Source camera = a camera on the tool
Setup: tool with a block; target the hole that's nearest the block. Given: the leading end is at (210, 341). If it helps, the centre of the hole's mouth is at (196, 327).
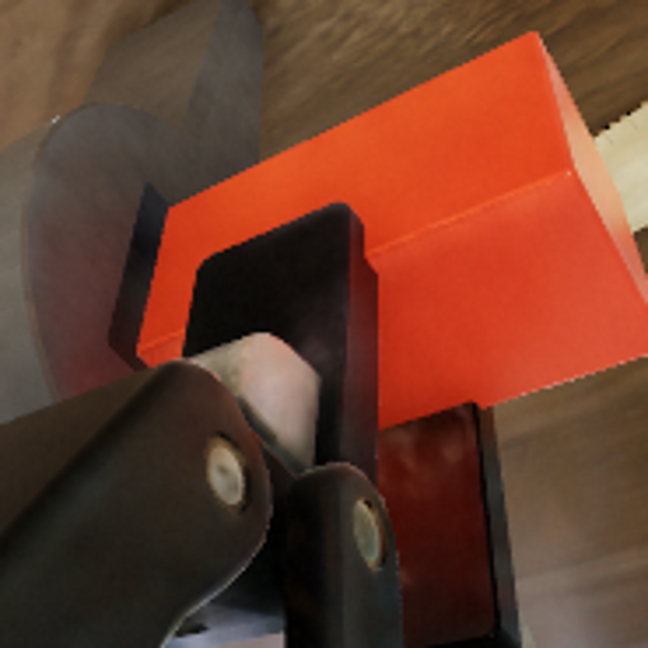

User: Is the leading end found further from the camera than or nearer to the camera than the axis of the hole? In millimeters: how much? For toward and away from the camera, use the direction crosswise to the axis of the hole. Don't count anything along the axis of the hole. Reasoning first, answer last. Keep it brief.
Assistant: Leading end at (210, 341), hole at (196, 327)
Gap along the axis ≈ 4.6 mm
Pushed straight in, it lands at (184, 351)
Its miss has a component of 20.3 px nearer to the camera
Scale that way ≈ 3.4 px/mm
Offset = 20.3 / 3.4 = 6.0 mm
Final answer: 6.0 mm nearer

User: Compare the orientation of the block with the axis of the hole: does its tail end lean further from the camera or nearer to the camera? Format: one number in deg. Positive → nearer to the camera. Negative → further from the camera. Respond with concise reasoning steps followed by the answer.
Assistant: If it were straight, the block would be seen about 61° from end-on
It's seen about 62° from end-on
Its tail end leans 62 - 61 = 1° further from the camera, so its leading end points nearer to the camera
Final answer: -1

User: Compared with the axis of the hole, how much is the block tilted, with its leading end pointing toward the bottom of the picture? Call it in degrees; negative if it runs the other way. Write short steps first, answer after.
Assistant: Leading end at (210, 341)
50 mm back along its center line: (551, 215)
If it were straight, that would be at (550, 215)
The difference has a component of 0.4 px toward the top of the picture
At about 8.32 px/mm, that's 0.4 / 8.32 = 0.0 mm
Its tail end leans asin(0.0 / 50) = 0° that way
Final answer: 0

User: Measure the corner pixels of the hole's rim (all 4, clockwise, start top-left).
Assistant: (146, 178), (265, 315), (249, 483), (105, 342)

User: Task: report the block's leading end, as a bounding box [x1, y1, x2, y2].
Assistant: [132, 206, 271, 483]

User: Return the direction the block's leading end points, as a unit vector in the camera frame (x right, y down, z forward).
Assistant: [-0.83, 0.36, 0.42]
